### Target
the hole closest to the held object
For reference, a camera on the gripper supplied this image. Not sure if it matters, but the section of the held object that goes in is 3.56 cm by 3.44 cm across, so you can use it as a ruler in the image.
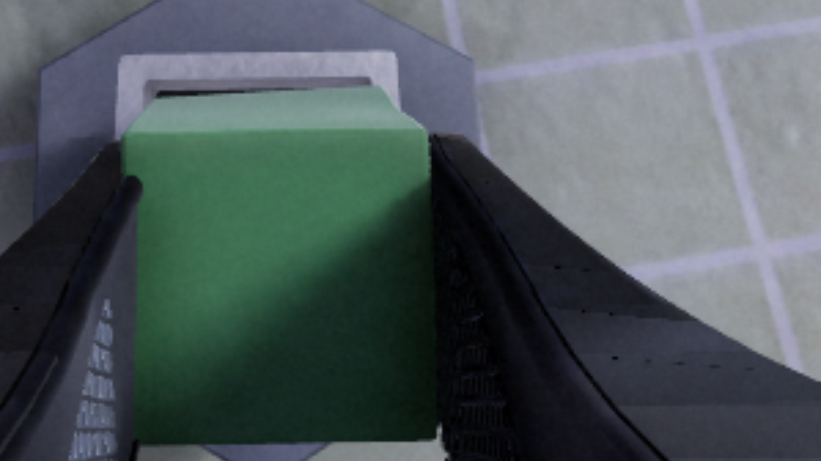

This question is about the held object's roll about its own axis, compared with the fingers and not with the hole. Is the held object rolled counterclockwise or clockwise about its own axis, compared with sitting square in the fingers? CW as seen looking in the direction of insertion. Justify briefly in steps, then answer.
Across its leading end, its midline runs from (153, 212) to (391, 201)
Square in the fingers, that would run from (153, 207) to (391, 205)
So it's rolled about 2° counterclockwise
So: Counterclockwise

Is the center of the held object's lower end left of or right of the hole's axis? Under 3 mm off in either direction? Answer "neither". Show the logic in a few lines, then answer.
Leading end at (272, 206), hole at (259, 195)
Gap along the axis ≈ 6.6 mm
Pushed straight in, it lands at (270, 204)
Its miss has a component of 11.1 px right
Scale that way ≈ 6.44 px/mm
Offset = 11.1 / 6.44 = 1.7 mm
So: neither

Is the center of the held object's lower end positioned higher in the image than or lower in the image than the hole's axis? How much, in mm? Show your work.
Leading end at (272, 206), hole at (259, 195)
Gap along the axis ≈ 6.6 mm
Pushed straight in, it lands at (270, 204)
Its miss has a component of 9.6 px down in the image
Scale that way ≈ 6.71 px/mm
Offset = 9.6 / 6.71 = 1.4 mm
So: Lower, 1.4 mm

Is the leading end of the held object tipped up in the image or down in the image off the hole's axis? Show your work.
Leading end at (272, 206)
30 mm back along its center line: (278, 272)
If it were straight, that would be at (280, 217)
The difference has a component of 55.5 px down in the image
At about 9.11 px/mm, that's 55.5 / 9.11 = 6.1 mm
Its rear end leans asin(6.1 / 30) = 12° that way, so its leading end points up in the image
So: Up

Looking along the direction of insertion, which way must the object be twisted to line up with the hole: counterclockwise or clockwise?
clockwise

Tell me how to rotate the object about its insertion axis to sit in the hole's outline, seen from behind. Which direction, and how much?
Clockwise, 2 degrees
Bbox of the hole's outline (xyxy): [137, 75, 387, 323]
